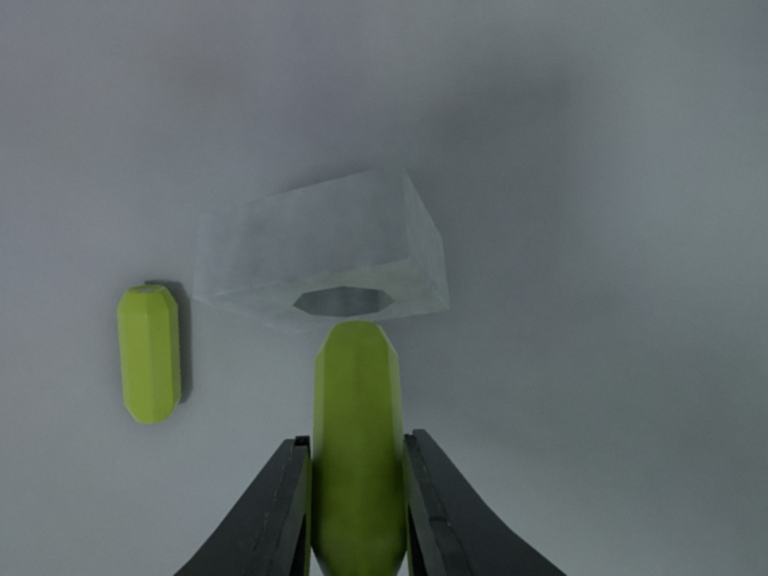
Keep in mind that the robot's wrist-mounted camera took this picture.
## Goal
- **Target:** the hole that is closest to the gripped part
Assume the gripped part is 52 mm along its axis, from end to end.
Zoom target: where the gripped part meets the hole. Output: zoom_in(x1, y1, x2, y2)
zoom_in(140, 146, 570, 576)
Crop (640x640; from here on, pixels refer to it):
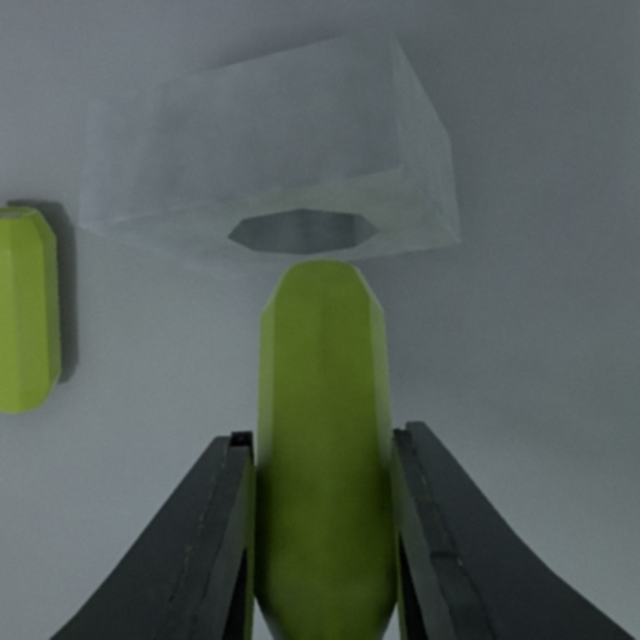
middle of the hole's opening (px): (304, 234)
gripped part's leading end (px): (321, 274)
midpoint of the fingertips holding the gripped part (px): (322, 464)
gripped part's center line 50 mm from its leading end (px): (329, 628)
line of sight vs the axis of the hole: 73 degrees
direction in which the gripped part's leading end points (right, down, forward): [-0.05, -0.87, 0.49]
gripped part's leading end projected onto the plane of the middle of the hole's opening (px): (320, 241)
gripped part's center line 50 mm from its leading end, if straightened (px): (334, 617)

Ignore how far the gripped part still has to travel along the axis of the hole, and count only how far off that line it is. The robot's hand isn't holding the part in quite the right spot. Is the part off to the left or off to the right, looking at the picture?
It's off to the right.

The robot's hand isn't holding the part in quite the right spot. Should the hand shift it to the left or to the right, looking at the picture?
It should shift it to the left.

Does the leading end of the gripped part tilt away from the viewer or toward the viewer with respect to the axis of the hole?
away

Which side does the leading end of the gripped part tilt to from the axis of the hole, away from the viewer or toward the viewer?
away

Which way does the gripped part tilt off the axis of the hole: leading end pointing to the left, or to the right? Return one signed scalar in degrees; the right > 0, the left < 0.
1

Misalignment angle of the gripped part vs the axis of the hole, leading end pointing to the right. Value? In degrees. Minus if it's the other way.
1

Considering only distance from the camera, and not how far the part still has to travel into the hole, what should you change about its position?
Move it closer to the camera

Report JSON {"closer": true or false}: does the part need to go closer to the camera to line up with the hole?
{"closer": true}
